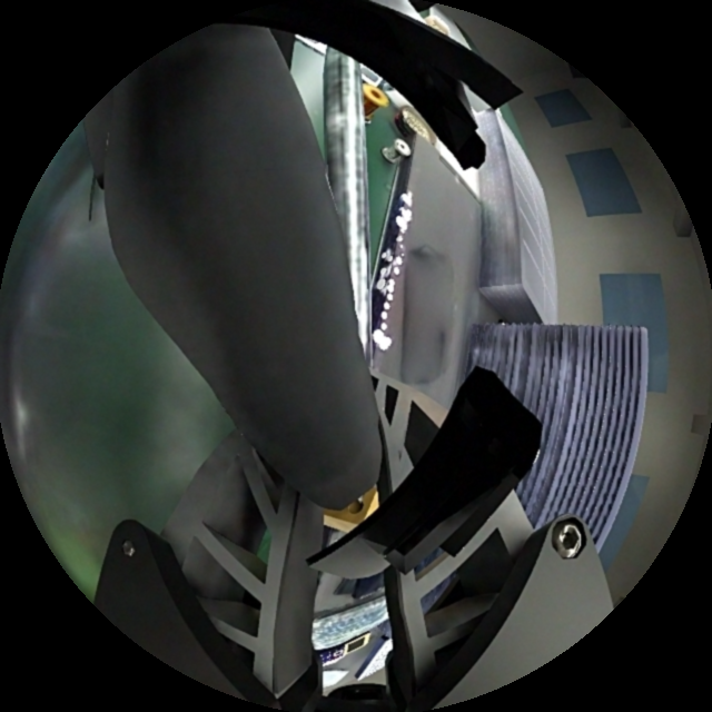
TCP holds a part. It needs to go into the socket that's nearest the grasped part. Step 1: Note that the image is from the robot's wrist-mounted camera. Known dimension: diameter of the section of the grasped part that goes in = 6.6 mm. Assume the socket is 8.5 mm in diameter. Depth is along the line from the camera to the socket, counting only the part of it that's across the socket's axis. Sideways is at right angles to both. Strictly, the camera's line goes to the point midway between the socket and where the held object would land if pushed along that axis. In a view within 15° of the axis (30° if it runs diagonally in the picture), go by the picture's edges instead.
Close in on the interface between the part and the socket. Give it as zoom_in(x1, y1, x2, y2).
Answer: zoom_in(320, 440, 440, 560)
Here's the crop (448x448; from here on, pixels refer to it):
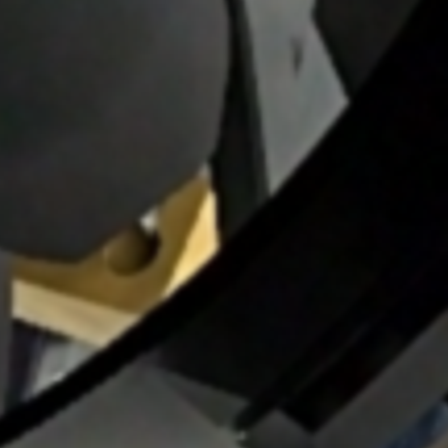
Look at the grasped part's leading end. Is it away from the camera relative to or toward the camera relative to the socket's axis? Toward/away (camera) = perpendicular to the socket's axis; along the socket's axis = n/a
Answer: Toward
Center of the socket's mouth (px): (132, 248)
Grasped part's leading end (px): (149, 232)
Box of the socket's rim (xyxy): [104, 221, 160, 276]
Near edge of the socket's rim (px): (150, 264)
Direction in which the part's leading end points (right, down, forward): [0.04, 0.90, 0.43]
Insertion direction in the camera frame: [0.47, 0.79, 0.40]
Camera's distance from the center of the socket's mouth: 13.3 cm
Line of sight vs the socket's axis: 39°
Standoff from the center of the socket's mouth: 3 mm
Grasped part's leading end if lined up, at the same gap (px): (121, 238)
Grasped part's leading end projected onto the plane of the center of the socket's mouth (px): (160, 242)
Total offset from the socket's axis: 4 mm
